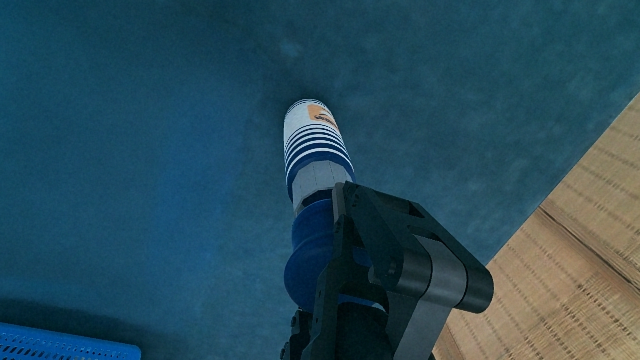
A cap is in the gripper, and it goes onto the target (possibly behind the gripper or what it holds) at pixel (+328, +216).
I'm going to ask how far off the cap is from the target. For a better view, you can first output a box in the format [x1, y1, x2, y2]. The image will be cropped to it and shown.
[250, 180, 380, 310]
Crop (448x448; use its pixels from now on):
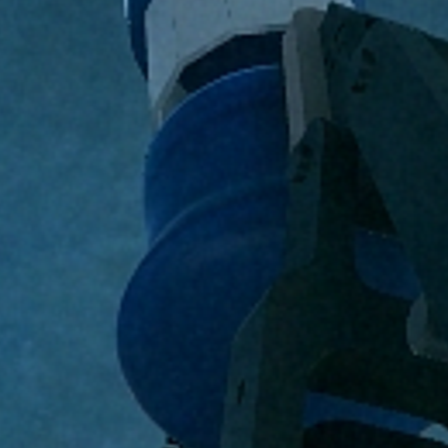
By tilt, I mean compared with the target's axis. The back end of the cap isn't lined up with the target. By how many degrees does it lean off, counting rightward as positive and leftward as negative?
-5°
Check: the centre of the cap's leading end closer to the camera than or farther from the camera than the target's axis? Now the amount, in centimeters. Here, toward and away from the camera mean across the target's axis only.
Farther, 0.5 cm
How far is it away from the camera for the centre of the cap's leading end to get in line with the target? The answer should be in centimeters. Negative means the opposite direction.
-0.5
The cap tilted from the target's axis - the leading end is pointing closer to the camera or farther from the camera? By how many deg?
Farther, 1°
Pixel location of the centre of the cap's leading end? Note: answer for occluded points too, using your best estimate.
(286, 187)
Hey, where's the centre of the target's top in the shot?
(270, 126)
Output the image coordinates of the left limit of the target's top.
(152, 151)
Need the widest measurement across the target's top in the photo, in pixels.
236 px
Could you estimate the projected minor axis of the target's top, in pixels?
193 px
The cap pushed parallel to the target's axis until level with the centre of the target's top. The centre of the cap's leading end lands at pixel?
(278, 149)
